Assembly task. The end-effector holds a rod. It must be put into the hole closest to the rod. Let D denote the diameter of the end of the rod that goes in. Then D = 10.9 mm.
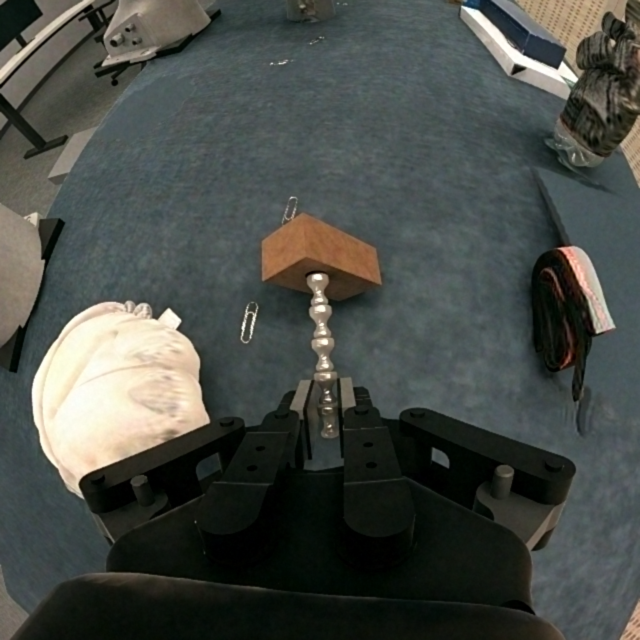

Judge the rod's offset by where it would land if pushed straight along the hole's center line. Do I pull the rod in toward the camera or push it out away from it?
Push it out away from the camera, 3.9 mm.
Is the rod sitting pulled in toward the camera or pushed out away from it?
Pulled in toward the camera, 3.9 mm.
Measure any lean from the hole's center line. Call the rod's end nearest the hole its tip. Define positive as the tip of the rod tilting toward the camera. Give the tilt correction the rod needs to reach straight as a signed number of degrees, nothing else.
-5.4
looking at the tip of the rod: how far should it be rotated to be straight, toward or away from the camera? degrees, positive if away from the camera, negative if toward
+5.4°
